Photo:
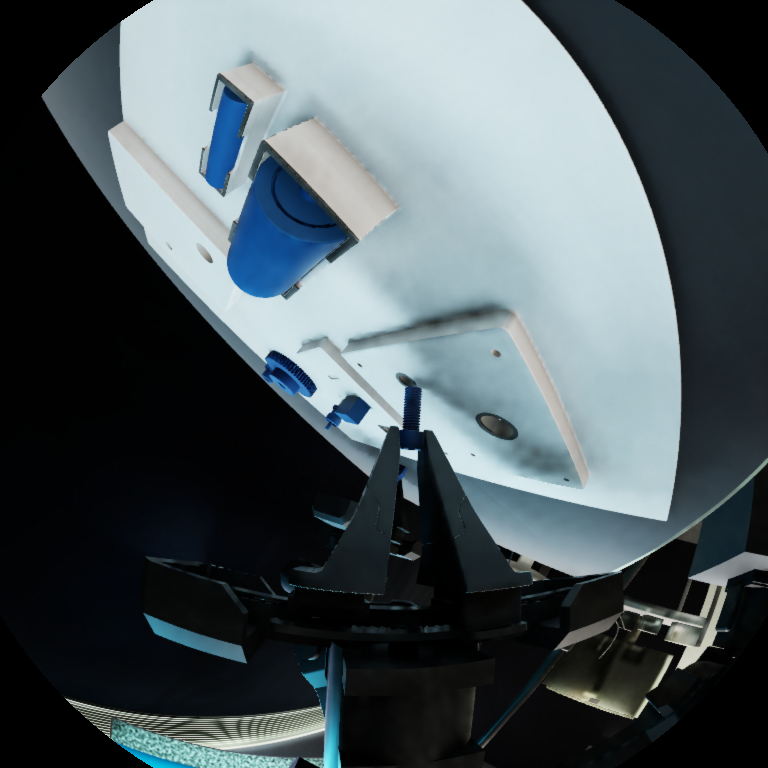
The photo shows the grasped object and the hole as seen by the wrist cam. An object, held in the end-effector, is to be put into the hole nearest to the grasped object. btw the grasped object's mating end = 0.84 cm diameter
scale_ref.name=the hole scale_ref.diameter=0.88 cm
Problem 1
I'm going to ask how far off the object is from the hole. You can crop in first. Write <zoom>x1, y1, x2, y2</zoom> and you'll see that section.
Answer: <zoom>340, 340, 470, 470</zoom>
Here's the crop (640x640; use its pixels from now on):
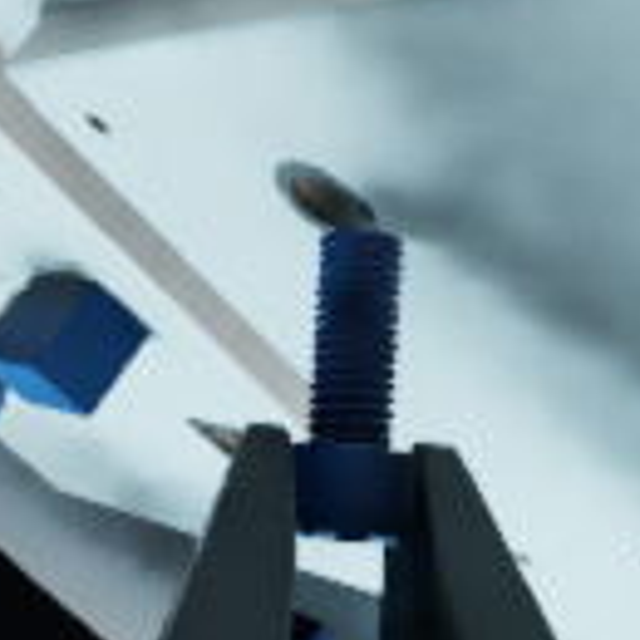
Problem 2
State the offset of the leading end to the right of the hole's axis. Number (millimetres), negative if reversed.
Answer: 5
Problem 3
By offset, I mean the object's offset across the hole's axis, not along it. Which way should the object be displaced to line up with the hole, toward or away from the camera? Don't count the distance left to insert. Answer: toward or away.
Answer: away
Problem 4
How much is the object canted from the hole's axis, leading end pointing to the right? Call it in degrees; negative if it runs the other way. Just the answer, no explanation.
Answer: -29
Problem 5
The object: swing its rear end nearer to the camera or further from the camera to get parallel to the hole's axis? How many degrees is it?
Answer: Nearer, 6°
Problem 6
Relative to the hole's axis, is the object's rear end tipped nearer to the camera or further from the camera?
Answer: Further
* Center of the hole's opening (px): [326, 204]
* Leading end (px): [362, 240]
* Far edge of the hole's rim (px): [317, 219]
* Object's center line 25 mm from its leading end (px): [342, 502]
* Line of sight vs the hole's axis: 66°
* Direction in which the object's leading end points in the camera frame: [0.09, -0.96, 0.26]
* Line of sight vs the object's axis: 76°
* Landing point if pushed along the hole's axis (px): [383, 208]
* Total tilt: 29°
